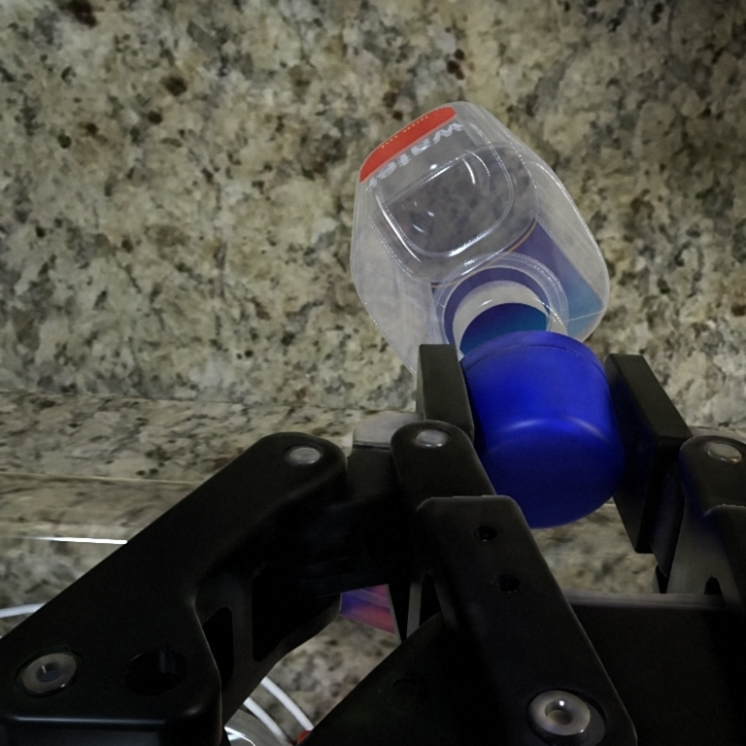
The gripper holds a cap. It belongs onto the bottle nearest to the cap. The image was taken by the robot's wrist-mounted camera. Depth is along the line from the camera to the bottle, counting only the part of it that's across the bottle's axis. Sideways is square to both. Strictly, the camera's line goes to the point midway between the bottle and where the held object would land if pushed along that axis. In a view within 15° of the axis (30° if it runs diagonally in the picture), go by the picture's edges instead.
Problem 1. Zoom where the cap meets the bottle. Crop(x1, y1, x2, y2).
crop(340, 200, 640, 500)
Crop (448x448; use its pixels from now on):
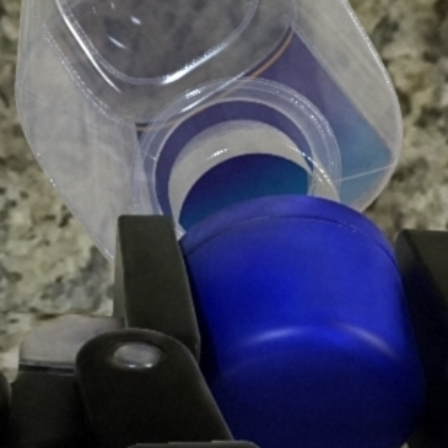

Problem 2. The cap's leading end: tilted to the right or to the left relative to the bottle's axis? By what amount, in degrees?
8 degrees right

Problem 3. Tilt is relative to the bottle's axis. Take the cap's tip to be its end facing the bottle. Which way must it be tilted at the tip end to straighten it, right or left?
left

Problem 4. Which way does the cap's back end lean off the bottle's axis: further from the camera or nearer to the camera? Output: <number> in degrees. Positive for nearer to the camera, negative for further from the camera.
-18

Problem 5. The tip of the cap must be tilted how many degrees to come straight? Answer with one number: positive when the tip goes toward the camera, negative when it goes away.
-18°
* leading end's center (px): (276, 284)
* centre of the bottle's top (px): (253, 224)
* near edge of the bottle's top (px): (222, 147)
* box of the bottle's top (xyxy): [165, 140, 342, 305]
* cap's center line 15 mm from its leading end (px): (290, 369)
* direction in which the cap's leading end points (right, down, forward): [0.01, -0.67, 0.74]
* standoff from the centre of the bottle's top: 0.0198 m
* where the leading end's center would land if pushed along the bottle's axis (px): (254, 228)
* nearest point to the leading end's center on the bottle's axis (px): (275, 280)
